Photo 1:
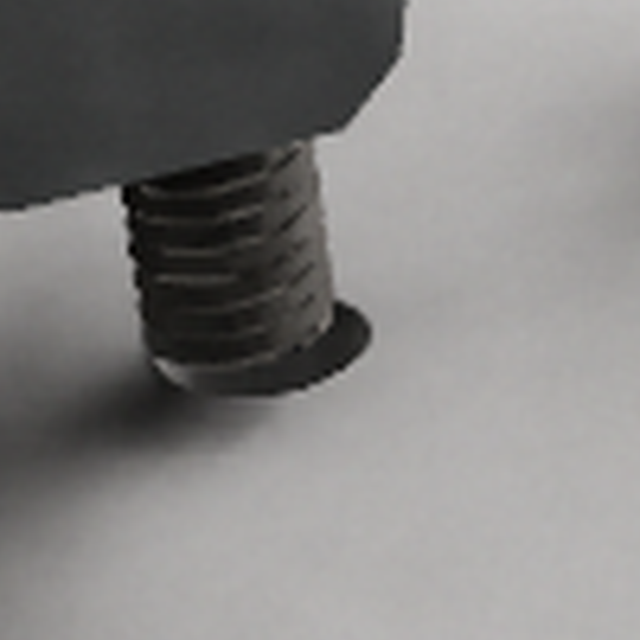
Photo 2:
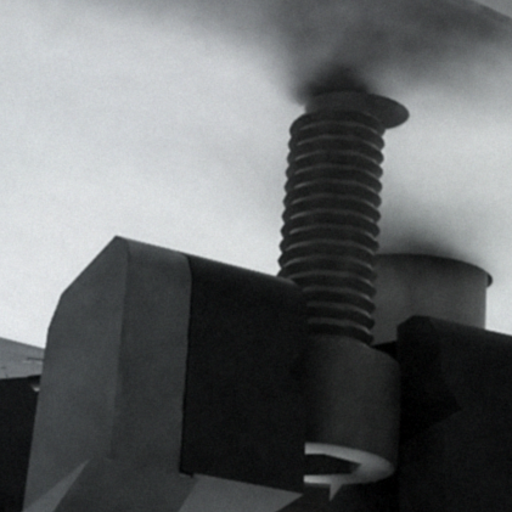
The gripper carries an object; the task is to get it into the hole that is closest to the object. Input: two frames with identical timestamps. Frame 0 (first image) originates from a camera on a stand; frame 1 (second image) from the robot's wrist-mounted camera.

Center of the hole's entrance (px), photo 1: [264, 340]
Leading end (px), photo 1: [240, 325]
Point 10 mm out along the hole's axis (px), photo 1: [248, 125]
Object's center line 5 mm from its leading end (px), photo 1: [225, 218]
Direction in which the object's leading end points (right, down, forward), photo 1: [0.08, 0.95, 0.31]
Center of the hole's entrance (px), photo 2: [356, 112]
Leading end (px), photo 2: [337, 125]
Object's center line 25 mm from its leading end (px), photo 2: [316, 419]
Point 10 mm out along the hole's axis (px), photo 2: [348, 224]
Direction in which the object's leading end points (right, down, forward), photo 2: [0.09, -0.86, 0.50]
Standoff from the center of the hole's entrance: 1.9 mm
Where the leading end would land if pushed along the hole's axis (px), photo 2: [339, 104]
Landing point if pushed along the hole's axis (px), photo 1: [243, 366]
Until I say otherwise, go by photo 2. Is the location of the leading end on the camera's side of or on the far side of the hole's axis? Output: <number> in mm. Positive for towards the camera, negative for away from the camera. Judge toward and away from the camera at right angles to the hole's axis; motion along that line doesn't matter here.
1.7
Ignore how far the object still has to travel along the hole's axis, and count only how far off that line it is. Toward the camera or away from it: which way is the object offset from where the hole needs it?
Toward
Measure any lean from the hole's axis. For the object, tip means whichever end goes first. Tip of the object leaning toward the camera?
No
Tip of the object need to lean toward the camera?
Yes
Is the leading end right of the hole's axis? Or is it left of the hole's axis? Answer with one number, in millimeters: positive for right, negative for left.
-1.5
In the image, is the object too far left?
Yes
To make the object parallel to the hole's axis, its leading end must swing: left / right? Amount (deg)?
0°
